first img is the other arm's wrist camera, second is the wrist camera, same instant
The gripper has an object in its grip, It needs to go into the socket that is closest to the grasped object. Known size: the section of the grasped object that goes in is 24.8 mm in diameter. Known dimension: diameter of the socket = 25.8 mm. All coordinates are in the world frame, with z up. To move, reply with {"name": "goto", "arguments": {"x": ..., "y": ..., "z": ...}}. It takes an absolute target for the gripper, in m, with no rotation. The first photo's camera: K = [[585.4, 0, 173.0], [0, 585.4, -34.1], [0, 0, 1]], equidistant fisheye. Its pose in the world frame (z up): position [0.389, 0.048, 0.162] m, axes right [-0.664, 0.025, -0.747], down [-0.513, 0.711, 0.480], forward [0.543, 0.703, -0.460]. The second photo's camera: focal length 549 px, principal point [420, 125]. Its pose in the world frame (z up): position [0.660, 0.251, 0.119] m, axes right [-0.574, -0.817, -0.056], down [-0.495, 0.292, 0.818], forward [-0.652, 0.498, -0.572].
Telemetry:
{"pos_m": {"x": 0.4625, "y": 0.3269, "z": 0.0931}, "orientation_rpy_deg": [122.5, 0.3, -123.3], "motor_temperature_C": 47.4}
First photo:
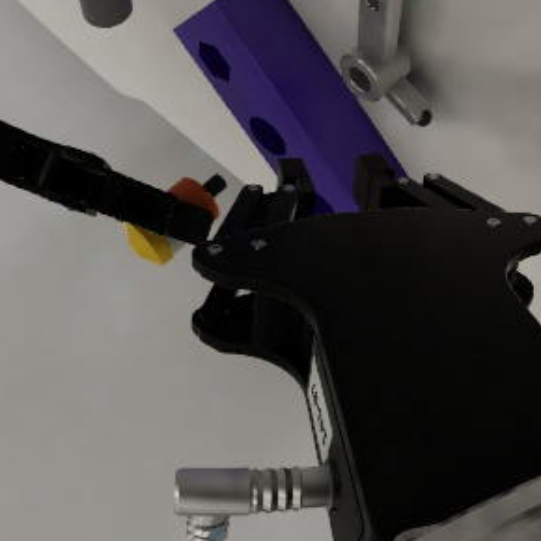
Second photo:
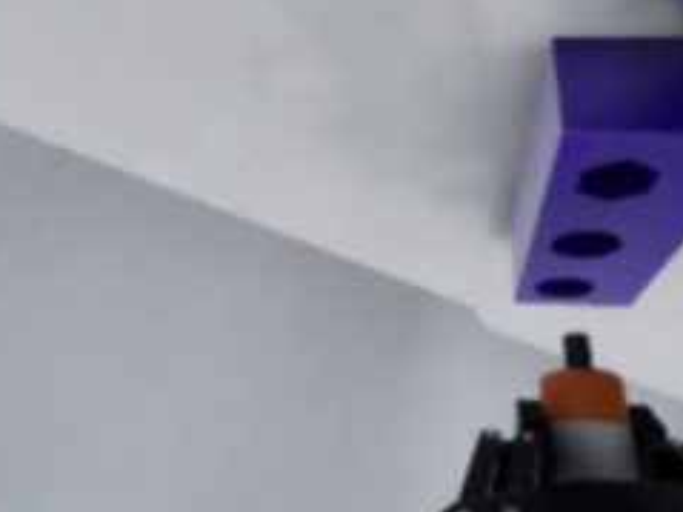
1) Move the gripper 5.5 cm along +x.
{"name": "goto", "arguments": {"x": 0.5175, "y": 0.3269, "z": 0.0931}}
